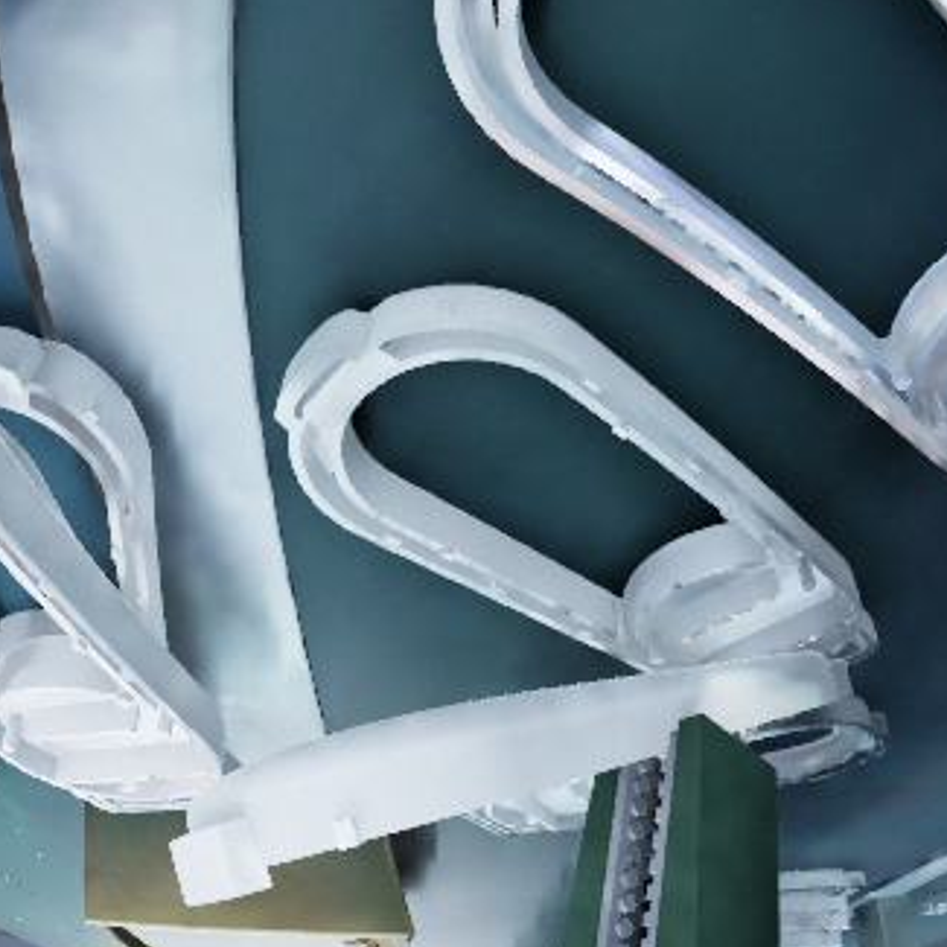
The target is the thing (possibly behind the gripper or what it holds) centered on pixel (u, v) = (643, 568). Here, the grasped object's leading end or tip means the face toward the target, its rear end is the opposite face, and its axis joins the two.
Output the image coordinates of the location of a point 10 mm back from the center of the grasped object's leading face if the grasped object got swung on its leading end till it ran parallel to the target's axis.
(582, 749)
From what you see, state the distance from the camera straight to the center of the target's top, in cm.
18.2 cm
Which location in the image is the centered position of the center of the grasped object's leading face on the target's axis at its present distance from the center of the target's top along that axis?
(659, 703)
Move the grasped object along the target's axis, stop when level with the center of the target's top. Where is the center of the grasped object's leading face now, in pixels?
(569, 565)
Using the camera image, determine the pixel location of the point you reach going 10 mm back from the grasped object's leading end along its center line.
(592, 751)
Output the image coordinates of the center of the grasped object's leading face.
(579, 703)
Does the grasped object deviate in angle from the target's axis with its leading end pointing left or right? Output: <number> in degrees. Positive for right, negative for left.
-10
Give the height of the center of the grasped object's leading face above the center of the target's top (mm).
35 mm
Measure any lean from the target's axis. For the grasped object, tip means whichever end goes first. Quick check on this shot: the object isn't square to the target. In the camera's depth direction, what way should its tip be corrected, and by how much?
Away from the camera, 23°
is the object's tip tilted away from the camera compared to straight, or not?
no
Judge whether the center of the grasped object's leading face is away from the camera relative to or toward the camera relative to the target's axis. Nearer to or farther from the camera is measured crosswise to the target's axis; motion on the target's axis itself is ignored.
Toward
